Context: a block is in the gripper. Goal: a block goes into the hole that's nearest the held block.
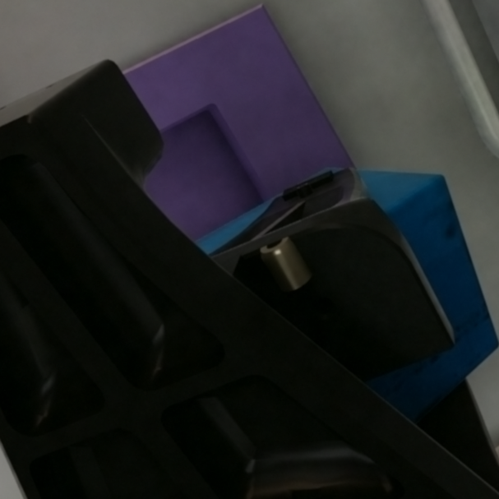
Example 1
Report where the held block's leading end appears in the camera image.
[289, 285]
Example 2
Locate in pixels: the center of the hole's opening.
[179, 225]
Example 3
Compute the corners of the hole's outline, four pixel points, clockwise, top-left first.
[37, 193], [214, 101], [304, 253], [144, 354]
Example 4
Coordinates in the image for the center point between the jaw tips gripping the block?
[374, 283]
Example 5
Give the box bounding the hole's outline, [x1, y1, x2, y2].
[37, 101, 304, 354]
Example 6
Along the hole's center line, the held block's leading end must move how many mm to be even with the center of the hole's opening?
Hard to tell when looking along the axis: roughly 13 to 35 mm. A side view would settle it.
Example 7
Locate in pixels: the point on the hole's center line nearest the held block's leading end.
[182, 229]
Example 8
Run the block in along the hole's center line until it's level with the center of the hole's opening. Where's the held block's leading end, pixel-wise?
[278, 277]
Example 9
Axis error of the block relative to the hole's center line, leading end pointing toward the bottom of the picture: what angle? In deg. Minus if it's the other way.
-2.7
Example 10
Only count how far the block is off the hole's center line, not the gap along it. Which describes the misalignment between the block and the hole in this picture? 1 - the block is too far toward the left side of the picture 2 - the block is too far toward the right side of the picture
2
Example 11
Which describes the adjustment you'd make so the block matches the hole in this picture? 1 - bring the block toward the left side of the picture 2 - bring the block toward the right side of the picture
1
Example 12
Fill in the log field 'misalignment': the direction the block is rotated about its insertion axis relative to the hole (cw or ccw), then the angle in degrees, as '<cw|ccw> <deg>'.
cw 4.7
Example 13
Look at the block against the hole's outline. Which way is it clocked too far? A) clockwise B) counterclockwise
A
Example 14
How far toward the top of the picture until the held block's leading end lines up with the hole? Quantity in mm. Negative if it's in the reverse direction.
16
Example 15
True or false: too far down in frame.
True
